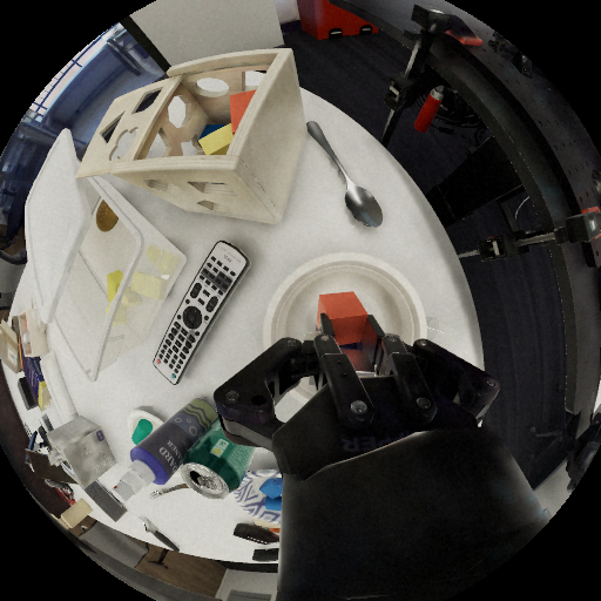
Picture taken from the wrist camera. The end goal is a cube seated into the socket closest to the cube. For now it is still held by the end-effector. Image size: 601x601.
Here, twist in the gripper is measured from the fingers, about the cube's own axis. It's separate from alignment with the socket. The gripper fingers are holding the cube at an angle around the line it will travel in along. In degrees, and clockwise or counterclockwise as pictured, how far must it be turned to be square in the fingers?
13 degrees, clockwise
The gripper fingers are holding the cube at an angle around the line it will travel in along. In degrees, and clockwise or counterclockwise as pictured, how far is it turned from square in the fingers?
13 degrees, counterclockwise
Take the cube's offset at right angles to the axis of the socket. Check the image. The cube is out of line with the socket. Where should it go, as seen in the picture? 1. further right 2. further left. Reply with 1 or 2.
1
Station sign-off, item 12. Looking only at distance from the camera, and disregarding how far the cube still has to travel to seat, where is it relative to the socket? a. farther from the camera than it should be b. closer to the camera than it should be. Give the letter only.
b
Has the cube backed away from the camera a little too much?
No
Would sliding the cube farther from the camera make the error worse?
No
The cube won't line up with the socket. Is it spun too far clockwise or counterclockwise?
It's spun 20° too far counterclockwise.
